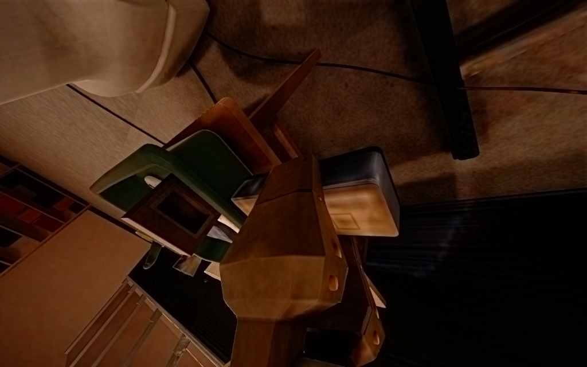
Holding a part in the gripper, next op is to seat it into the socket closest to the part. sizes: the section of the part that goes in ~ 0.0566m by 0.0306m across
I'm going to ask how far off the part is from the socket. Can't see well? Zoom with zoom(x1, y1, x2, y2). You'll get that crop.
zoom(90, 27, 430, 367)
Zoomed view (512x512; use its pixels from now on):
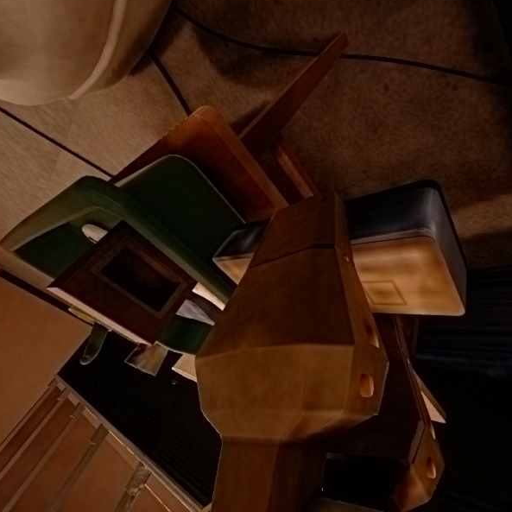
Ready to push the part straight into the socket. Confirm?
No. Move the part 24.7 mm towards the camera. Then guide it straight in.
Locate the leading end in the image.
x=248, y=268
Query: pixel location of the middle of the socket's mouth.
x=144, y=277
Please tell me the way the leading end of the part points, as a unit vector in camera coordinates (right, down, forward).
[-0.77, 0.13, 0.62]
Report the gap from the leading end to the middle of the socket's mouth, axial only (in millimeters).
108.3 mm
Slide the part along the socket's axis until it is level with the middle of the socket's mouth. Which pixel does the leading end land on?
x=172, y=275
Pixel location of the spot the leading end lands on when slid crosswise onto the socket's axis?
x=218, y=271
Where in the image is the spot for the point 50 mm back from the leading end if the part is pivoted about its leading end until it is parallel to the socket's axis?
x=303, y=263
